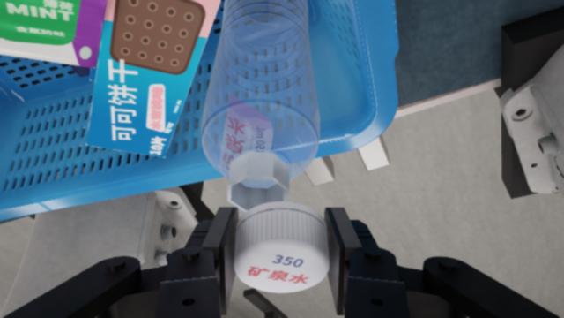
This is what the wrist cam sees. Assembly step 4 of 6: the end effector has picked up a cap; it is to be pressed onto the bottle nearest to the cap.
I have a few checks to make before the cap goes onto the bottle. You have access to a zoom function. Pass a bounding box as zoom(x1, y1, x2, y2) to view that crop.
zoom(140, 80, 360, 300)
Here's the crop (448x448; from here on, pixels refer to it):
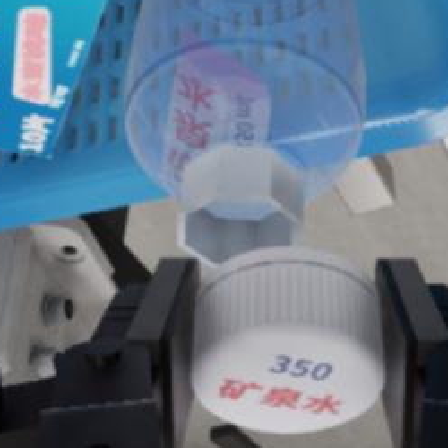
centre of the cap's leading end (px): (287, 304)
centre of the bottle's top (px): (239, 234)
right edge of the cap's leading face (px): (378, 305)
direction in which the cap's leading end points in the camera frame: [-0.01, -0.70, 0.72]
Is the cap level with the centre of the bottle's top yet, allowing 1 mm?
no
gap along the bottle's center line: 24.2 mm
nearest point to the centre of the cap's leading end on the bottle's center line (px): (235, 336)
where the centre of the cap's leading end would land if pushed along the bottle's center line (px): (286, 200)
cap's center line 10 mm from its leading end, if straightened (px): (287, 354)
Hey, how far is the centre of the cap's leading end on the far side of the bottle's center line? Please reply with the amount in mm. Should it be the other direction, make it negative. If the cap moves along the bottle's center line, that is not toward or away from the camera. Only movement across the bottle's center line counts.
-11.3
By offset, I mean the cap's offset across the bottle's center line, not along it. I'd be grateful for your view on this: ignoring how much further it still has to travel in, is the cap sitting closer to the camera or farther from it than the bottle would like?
closer
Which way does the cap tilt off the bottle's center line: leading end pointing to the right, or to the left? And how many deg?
0°
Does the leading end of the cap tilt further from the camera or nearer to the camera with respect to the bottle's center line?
further
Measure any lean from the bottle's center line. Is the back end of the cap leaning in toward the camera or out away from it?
toward
